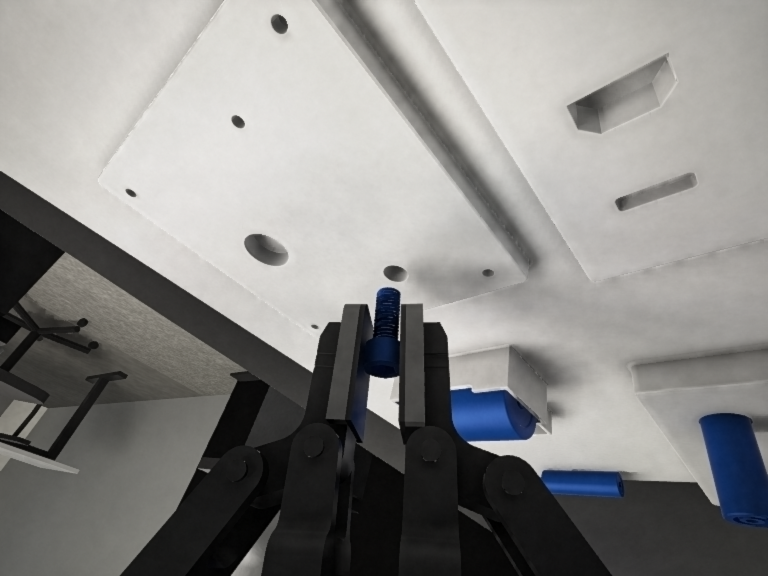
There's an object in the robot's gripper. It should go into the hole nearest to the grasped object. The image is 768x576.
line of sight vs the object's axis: 55°
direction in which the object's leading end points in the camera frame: [0.07, -0.81, 0.59]

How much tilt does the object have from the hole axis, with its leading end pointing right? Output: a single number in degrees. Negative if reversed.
-9

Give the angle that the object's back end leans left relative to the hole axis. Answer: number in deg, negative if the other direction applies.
-9
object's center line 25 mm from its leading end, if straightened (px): [371, 357]
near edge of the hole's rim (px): [397, 266]
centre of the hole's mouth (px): [395, 274]

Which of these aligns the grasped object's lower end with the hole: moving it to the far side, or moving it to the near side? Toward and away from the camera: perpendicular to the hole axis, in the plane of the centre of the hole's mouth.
far side
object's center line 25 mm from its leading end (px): [383, 359]
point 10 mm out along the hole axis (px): [389, 295]
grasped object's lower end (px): [388, 293]
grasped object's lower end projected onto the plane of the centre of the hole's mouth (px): [394, 270]
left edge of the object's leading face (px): [376, 291]
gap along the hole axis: 1.02 cm
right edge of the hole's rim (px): [407, 277]

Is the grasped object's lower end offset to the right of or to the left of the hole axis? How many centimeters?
left, 0.06 cm
